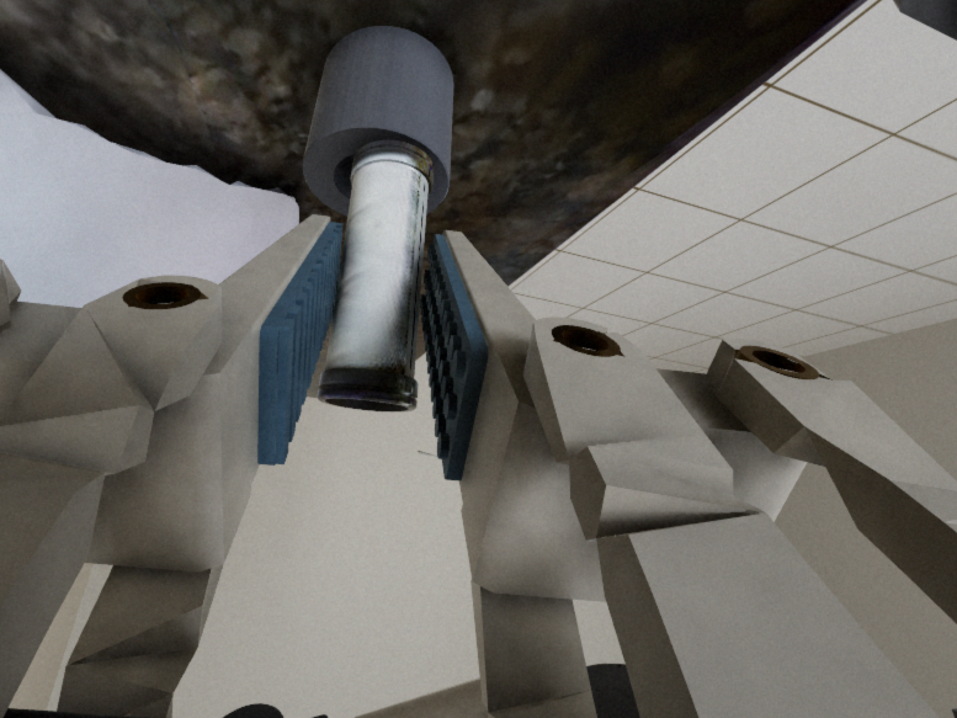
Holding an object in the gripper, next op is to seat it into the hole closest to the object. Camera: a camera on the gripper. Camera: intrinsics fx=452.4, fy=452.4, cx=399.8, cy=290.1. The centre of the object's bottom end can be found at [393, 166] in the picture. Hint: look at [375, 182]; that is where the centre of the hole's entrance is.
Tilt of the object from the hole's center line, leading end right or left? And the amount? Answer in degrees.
0°
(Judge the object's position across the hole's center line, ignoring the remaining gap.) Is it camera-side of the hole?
Yes.
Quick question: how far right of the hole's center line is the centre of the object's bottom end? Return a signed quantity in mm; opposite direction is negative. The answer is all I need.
4.0
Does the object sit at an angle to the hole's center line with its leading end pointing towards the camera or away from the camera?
Towards
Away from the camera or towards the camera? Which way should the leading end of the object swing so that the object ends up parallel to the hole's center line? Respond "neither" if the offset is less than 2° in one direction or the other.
Away
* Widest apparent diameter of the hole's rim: 86 px
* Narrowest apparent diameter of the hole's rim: 55 px
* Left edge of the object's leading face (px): [353, 160]
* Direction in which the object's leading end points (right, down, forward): [0.08, -0.93, 0.37]
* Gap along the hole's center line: 2.4 mm
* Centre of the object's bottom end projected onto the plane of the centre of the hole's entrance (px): [394, 158]
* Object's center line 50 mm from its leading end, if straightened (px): [371, 359]
